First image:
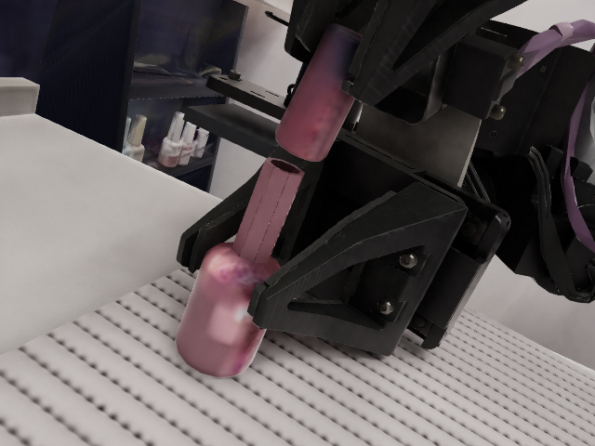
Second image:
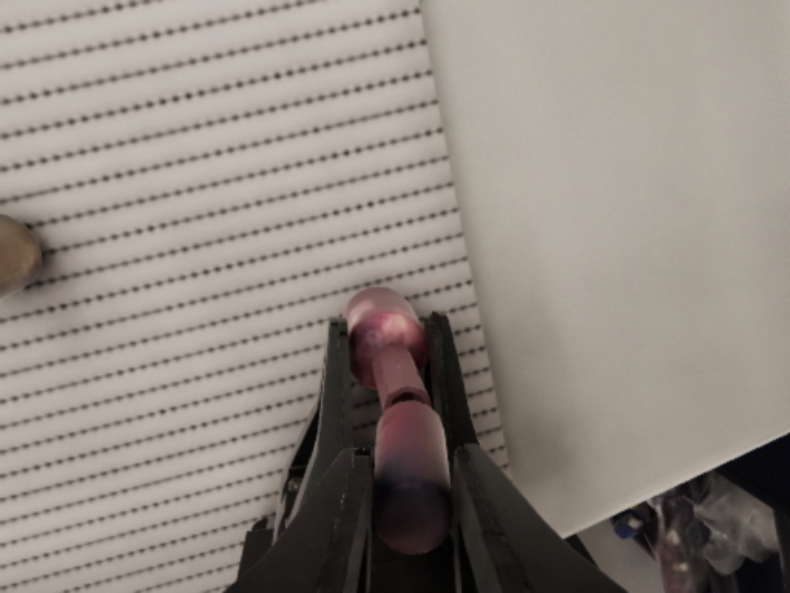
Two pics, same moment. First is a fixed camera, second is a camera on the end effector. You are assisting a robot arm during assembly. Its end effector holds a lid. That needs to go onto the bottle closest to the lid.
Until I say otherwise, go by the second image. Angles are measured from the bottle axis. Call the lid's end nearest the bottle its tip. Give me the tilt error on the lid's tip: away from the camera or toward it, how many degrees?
Away from the camera, 8°
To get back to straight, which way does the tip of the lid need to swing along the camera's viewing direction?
Toward the camera
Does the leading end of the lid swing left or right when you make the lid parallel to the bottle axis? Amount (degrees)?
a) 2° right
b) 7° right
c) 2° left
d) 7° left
d
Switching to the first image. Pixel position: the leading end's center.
(299, 147)
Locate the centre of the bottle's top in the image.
(285, 166)
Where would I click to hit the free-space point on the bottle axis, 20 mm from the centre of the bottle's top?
(311, 100)
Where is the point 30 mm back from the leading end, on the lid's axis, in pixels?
(348, 48)
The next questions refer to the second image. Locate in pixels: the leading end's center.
(410, 431)
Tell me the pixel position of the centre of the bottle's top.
(407, 408)
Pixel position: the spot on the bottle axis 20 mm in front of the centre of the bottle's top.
(423, 455)
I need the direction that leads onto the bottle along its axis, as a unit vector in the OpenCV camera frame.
[-0.15, -0.28, 0.95]
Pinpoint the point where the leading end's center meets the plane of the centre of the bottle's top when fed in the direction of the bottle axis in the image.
(405, 418)
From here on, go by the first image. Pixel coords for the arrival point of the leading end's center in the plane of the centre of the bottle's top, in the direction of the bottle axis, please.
(291, 167)
